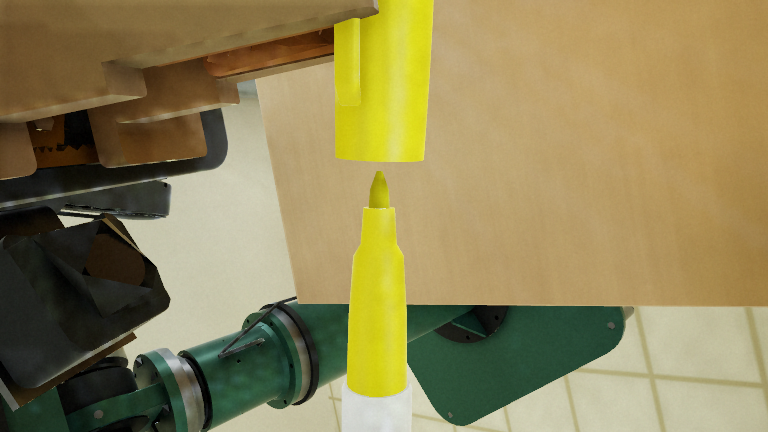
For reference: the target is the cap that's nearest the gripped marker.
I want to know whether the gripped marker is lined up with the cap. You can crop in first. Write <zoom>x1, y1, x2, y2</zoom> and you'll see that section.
<zoom>270, 120, 480, 330</zoom>
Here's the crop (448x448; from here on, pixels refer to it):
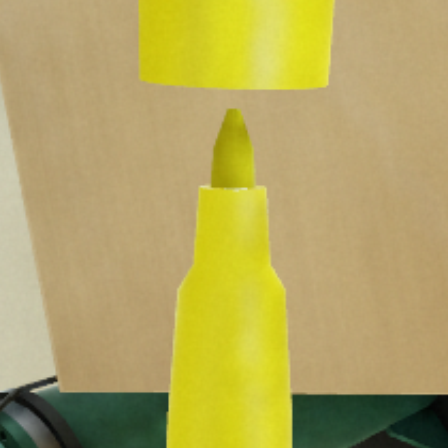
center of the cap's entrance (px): (233,81)
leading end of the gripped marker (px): (233,108)
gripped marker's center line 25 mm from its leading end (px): (230,426)
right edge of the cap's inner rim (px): (316,84)
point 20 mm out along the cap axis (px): (225,353)
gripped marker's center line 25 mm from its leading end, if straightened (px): (224,415)
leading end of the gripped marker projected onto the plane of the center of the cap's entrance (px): (234,75)
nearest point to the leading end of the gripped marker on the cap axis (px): (232,117)
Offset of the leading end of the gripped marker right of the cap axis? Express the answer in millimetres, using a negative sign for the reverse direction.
0.1
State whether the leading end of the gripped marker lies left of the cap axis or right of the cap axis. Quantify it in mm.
right, 0.1 mm
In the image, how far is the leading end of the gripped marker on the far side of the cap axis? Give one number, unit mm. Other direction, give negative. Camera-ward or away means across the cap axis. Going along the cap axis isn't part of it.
6.1
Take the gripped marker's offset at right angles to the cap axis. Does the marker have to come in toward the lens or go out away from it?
in
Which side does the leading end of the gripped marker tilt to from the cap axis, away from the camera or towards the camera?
away
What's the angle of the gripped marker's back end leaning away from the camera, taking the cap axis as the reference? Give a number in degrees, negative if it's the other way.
-5
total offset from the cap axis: 6.1 mm
